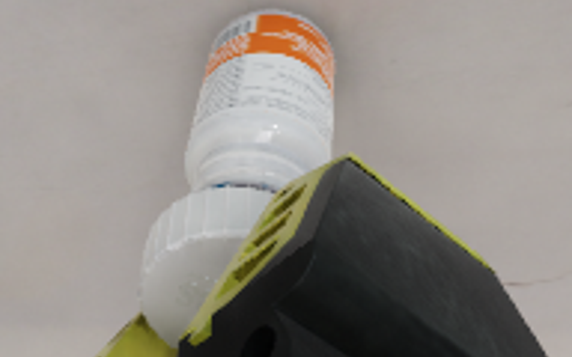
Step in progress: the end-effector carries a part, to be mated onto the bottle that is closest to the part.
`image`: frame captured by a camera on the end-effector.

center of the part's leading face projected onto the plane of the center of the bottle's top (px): [248, 174]
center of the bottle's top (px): [248, 226]
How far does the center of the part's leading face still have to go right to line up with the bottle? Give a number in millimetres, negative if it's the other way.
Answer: 2.1
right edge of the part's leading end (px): [326, 267]
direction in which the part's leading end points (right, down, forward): [0.10, -0.59, 0.80]
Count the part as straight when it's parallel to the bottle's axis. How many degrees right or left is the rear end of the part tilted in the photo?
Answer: 4° right.
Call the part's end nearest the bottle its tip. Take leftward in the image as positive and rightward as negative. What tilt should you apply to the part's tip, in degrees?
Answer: -4°
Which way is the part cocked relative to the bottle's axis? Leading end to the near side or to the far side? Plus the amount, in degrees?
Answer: 11 degrees to the far side
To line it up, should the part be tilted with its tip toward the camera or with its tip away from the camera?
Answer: Tilt it 11° with its tip toward the camera.
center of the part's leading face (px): [235, 257]
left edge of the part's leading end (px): [145, 248]
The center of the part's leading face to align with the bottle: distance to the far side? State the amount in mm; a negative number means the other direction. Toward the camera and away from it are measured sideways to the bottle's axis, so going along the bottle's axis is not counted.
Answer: 21.2
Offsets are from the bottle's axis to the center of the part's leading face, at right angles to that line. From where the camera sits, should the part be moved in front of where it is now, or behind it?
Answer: behind
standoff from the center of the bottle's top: 26.9 mm
